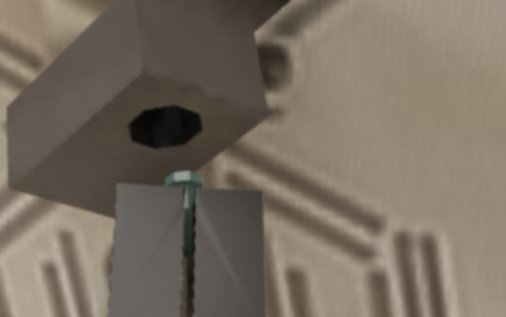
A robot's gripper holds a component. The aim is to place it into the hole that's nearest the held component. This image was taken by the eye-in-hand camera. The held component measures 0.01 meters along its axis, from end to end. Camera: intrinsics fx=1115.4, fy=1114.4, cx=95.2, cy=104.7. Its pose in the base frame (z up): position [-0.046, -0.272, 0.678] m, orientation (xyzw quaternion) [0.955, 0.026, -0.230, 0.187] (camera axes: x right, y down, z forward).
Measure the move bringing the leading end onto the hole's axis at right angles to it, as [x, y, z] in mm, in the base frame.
[-1.4, 0.1, 0.9]

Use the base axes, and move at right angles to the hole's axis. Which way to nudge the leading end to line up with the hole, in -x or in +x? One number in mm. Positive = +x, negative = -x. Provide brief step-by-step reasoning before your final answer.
Move right ≈ -1.6 mm, along [0.90, 0.10, -0.43]
Move away from the camera ≈ -0.3 mm, along [-0.17, -0.83, -0.53]
x: -1.6 × 0.9 + -0.3 × -0.17 = -1.4 mm
=> -1.4

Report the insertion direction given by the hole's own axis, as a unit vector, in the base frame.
[-0.41, 0.55, -0.73]

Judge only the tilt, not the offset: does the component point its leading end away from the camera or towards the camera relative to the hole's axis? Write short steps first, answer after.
Leading end at [183, 176]
10 mm back along its center line: [187, 253]
If it were straight, that would be at [192, 250]
The difference has a component of 3.4 px away from the camera
At about 3.96 px/mm, that's 3.4 / 3.96 = 0.9 mm
Its rear end leans asin(0.9 / 10) = 5° that way, so its leading end points towards the camera
=> towards

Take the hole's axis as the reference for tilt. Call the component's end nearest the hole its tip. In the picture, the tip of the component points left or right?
right

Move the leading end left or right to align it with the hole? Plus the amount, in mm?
1.6 mm left

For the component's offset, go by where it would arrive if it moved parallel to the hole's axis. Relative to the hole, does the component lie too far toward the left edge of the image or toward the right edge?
It lies too far toward the right edge.

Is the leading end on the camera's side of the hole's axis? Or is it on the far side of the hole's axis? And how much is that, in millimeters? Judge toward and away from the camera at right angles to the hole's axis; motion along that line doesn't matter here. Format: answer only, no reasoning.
0.3 mm to the far side

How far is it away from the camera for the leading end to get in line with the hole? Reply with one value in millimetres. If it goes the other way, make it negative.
-0.3

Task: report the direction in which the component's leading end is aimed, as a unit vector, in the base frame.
[-0.34, 0.62, -0.71]

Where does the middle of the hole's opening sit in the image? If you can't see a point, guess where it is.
[165, 127]

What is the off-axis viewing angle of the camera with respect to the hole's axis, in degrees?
56

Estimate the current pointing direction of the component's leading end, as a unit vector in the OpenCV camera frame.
[0.00, -0.87, 0.50]
